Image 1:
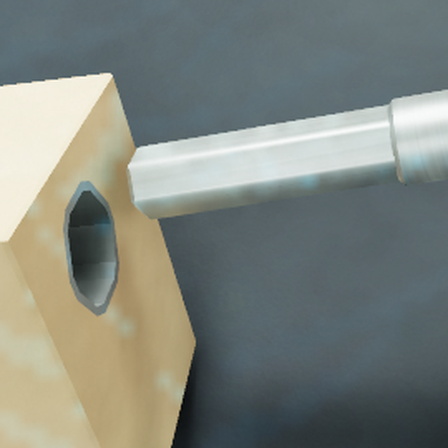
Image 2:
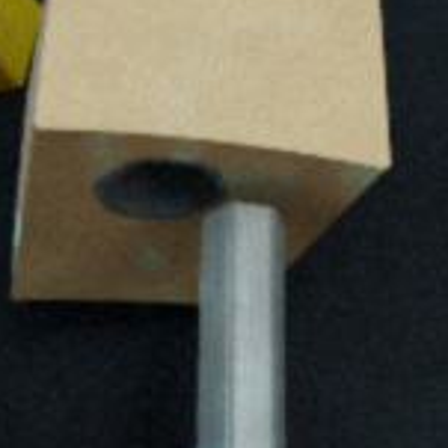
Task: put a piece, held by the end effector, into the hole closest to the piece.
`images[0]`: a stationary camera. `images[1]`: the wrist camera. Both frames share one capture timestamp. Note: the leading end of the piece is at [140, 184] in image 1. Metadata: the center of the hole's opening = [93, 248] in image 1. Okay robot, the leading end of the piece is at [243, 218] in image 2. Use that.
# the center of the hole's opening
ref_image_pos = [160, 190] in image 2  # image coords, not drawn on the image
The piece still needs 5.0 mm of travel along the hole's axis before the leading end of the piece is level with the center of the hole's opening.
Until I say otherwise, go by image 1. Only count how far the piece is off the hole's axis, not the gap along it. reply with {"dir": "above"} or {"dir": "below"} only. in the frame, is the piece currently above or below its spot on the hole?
{"dir": "above"}

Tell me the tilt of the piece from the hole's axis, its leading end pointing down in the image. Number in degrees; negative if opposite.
3

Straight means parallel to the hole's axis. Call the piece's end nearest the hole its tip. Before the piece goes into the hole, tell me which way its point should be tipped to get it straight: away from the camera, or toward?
Toward

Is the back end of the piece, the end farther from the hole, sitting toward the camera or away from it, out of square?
Toward the camera

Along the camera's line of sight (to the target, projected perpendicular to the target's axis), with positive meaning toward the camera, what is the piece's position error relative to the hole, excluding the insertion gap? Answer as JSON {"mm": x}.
{"mm": -7.1}

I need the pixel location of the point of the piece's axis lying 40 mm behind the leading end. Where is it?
[413, 140]

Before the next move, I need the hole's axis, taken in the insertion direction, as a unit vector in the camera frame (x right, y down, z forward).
[-0.99, 0.11, 0.08]

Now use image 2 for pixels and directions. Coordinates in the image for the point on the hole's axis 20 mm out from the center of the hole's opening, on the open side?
[158, 322]

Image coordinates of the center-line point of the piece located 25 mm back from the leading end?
[241, 386]

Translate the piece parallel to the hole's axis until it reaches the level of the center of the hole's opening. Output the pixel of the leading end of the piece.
[243, 187]

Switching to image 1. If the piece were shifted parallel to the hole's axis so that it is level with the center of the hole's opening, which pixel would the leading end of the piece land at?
[107, 188]
